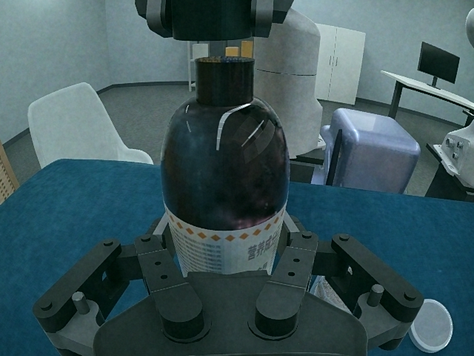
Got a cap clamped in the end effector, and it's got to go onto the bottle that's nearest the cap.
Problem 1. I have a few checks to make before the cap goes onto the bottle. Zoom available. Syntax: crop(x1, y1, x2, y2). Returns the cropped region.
crop(110, 0, 280, 170)
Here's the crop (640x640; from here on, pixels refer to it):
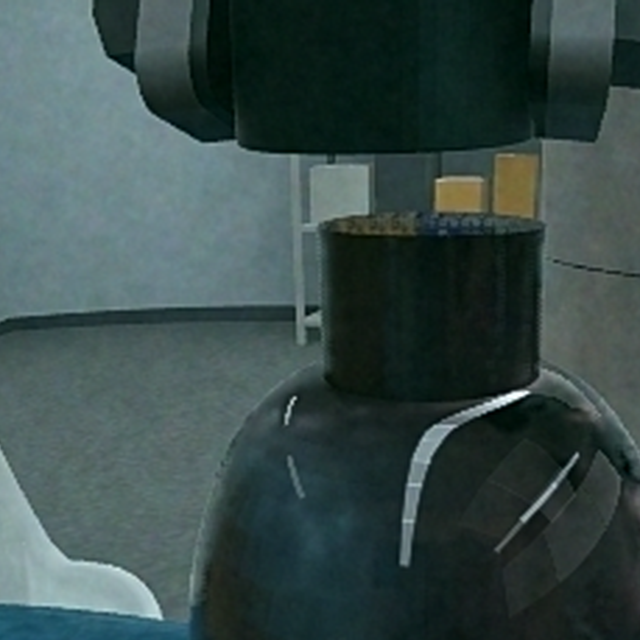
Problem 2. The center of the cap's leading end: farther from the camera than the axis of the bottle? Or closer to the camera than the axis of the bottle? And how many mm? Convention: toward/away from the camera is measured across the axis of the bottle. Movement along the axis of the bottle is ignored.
Hard to tell from this view: probably between 18 mm closer and 5 mm closer. I'd look again from closer, or from another side.
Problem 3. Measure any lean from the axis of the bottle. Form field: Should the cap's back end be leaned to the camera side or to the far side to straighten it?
The back end should be leaned 7° to the far side.
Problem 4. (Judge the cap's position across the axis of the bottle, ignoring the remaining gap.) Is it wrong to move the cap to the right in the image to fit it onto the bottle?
No
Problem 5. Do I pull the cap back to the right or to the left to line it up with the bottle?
right
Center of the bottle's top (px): [431, 220]
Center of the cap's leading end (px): [385, 133]
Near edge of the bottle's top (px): [434, 233]
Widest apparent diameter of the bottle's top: 230 px
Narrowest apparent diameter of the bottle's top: 23 px
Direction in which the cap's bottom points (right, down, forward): [-0.02, 0.74, 0.67]
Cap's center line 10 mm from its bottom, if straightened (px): [385, 34]
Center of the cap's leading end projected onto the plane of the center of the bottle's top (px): [385, 228]
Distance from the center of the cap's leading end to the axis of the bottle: 9 mm
